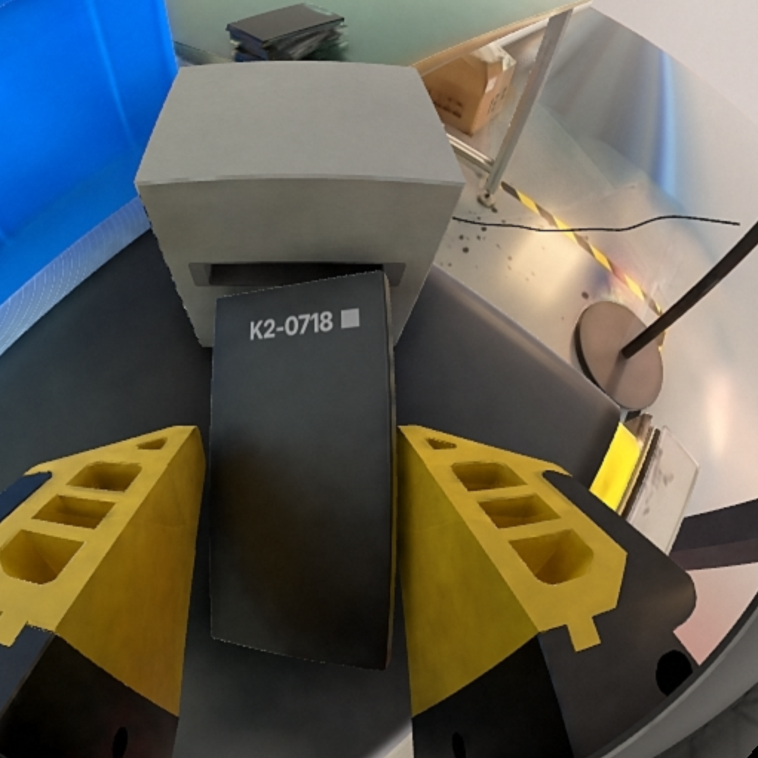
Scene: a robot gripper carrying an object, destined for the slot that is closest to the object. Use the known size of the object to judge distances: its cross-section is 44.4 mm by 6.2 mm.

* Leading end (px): (297, 287)
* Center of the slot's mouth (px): (297, 273)
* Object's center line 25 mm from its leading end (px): (297, 389)
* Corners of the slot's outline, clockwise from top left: (202, 264), (391, 264), (385, 285), (209, 285)
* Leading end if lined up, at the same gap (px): (297, 293)
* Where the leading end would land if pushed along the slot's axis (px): (297, 267)
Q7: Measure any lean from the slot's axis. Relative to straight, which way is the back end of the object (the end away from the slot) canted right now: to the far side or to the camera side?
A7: Far side
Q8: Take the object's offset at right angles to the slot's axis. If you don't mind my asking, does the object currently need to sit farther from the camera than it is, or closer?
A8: farther
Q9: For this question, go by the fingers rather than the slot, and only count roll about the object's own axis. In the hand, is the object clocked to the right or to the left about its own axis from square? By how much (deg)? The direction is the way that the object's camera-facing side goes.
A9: 24.1 degrees left
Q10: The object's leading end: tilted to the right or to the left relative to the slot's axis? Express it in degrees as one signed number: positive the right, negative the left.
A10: +0.2
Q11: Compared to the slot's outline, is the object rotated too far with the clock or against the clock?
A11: against
